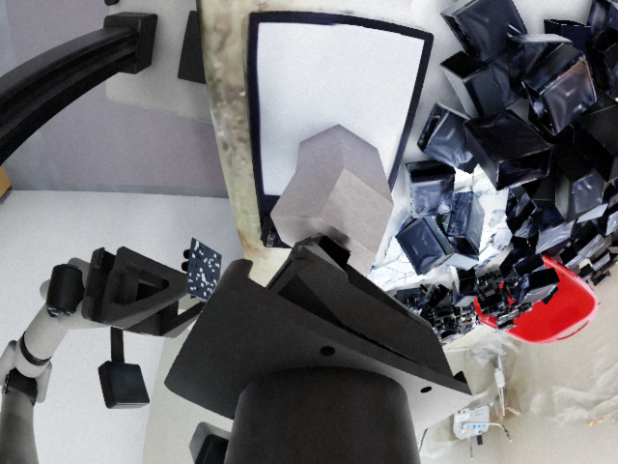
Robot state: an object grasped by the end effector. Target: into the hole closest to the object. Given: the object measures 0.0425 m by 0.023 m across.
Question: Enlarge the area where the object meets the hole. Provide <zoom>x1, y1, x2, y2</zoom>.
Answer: <zoom>270, 190, 370, 290</zoom>
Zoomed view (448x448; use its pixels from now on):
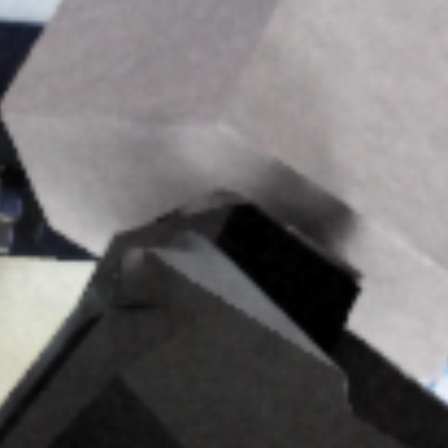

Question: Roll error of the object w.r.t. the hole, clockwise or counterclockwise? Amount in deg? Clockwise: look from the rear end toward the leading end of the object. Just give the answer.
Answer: clockwise, 6.9 deg

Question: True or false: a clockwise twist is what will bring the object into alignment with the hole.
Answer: False

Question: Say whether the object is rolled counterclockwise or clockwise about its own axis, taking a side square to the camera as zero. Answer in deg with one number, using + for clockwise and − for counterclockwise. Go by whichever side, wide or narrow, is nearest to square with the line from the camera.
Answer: 24.9
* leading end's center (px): (230, 255)
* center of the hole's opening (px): (231, 256)
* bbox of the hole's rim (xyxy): [115, 185, 370, 312]
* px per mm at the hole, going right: 6.5
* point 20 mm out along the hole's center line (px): (176, 371)
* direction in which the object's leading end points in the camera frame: [0.43, -0.82, 0.37]
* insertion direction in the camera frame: [0.42, -0.83, 0.36]
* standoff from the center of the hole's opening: 0.8 mm
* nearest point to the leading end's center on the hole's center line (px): (229, 261)
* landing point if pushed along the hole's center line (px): (232, 251)
